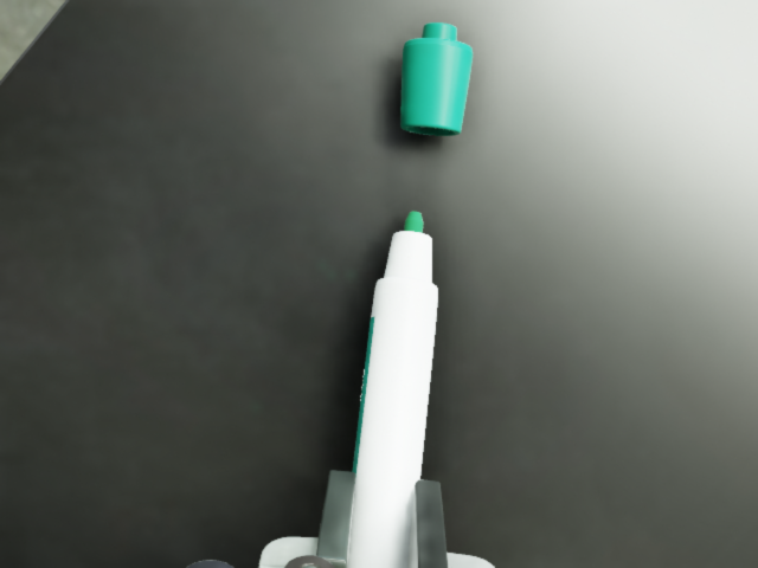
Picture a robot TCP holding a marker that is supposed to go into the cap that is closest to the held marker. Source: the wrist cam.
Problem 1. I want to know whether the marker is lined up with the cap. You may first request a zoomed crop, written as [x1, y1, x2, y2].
[270, 110, 550, 390]
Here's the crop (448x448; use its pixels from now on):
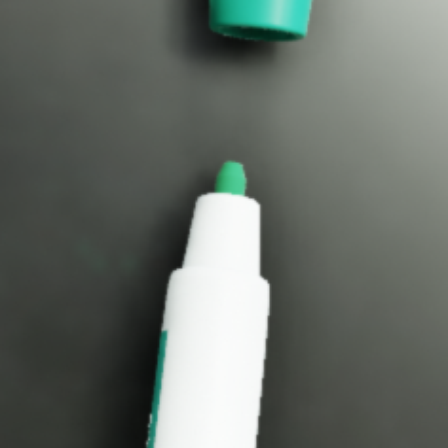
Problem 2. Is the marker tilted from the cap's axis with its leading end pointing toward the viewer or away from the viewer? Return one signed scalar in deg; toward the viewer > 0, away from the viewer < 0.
-15
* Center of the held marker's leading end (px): (232, 163)
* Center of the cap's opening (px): (257, 33)
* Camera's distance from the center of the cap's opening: 22.3 cm
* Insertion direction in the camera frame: [0.11, -0.99, -0.06]
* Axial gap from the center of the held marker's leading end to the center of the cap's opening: 22.6 mm
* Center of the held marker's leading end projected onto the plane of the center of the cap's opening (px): (247, 35)
